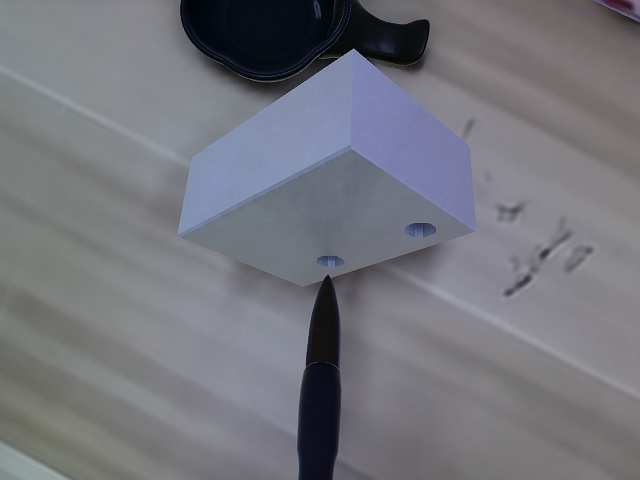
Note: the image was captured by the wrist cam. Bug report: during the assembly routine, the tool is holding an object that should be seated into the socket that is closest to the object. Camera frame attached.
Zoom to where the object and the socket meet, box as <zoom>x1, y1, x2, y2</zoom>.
<zoom>260, 200, 440, 380</zoom>
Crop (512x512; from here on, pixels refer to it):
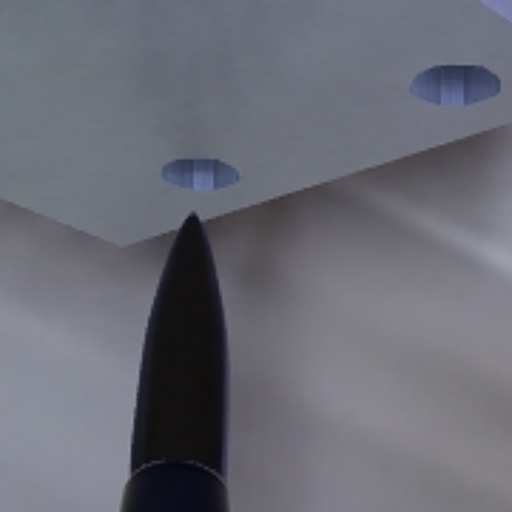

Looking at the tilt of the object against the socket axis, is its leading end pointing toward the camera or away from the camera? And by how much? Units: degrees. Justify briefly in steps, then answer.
If it were straight, the object would be seen about 68° from end-on
It's seen about 44° from end-on
Its tail end leans 68 - 44 = 24° toward the camera, so its leading end points away from the camera
=> away, 24°

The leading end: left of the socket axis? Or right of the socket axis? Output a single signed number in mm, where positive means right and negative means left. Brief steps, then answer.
Leading end at (193, 213), socket at (199, 174)
Gap along the axis ≈ 4.6 mm
Pushed straight in, it lands at (195, 173)
Its miss has a component of 4.0 px left
Scale that way ≈ 9.34 px/mm
Offset = 4.0 / 9.34 = 0.4 mm
=> -0.4

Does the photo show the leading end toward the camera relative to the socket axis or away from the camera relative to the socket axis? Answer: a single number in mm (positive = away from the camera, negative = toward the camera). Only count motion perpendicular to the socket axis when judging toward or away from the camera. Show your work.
Leading end at (193, 213), socket at (199, 174)
Gap along the axis ≈ 4.6 mm
Pushed straight in, it lands at (195, 173)
Its miss has a component of 0.8 px toward the camera
Scale that way ≈ 3.77 px/mm
Offset = 0.8 / 3.77 = 0.2 mm
=> -0.2

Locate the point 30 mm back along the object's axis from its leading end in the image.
(179, 443)

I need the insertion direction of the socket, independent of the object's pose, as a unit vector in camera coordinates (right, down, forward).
[0.05, -0.90, 0.44]

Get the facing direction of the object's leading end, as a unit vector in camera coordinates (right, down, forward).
[0.05, -0.65, 0.76]

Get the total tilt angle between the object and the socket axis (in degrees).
23°
